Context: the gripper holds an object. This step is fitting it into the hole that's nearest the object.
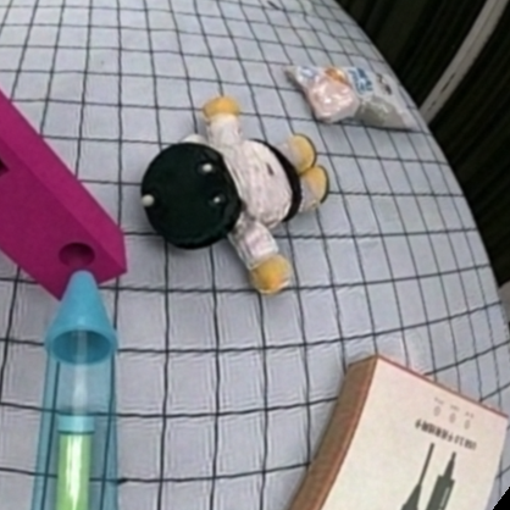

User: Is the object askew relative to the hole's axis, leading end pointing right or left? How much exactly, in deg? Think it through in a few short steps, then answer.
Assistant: Leading end at [82, 277]
50 mm back along its center line: [80, 354]
If it were straight, that would be at [80, 360]
The difference has a component of 0.2 px right
At about 2.29 px/mm, that's 0.2 / 2.29 = 0.1 mm
Its tail end leans asin(0.1 / 50) = 0° that way
Answer: 0°
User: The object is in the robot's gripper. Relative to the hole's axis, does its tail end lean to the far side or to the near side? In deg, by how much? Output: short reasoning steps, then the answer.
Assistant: If it were straight, the object would be seen about 49° from end-on
It's seen about 44° from end-on
Its tail end leans 49 - 44 = 5° to the near side, so its leading end points to the far side
Answer: 5° to the near side
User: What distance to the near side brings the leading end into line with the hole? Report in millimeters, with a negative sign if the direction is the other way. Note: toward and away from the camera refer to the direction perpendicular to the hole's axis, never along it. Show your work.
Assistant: Leading end at [82, 277], hole at [76, 255]
Gap along the axis ≈ 19.4 mm
Pushed straight in, it lands at [82, 251]
Its miss has a component of 4.3 px to the near side
Scale that way ≈ 1.22 px/mm
Offset = 4.3 / 1.22 = 3.5 mm
Answer: -3.5
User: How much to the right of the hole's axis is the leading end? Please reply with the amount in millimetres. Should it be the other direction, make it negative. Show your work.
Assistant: Leading end at [82, 277], hole at [76, 255]
Gap along the axis ≈ 19.4 mm
Pushed straight in, it lands at [82, 251]
Its miss has a component of 5.9 px right
Scale that way ≈ 1.77 px/mm
Offset = 5.9 / 1.77 = 3.3 mm
Answer: 3.3
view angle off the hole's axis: 46°
